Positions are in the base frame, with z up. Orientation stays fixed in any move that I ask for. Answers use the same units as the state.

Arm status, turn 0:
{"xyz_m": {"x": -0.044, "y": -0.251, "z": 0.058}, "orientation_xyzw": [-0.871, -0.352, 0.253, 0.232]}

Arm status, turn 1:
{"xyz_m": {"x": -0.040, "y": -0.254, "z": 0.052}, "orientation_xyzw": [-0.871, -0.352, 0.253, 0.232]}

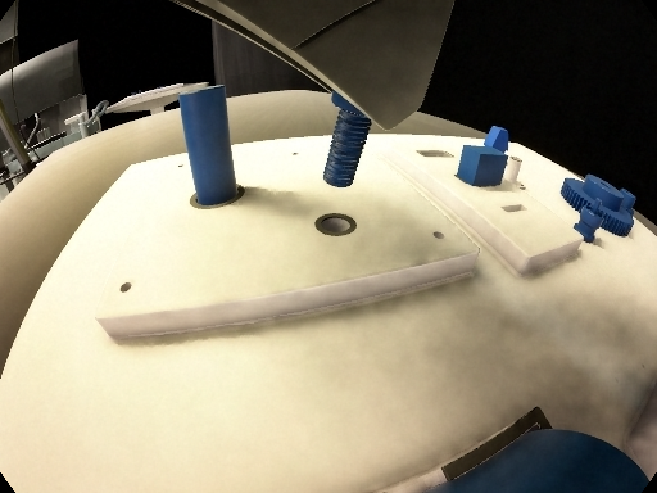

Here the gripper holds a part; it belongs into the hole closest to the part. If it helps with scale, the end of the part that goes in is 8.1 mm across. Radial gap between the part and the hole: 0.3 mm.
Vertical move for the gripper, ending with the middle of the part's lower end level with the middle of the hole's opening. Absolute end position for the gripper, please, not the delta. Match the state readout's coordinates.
{"x": -0.040, "y": -0.254, "z": 0.036}
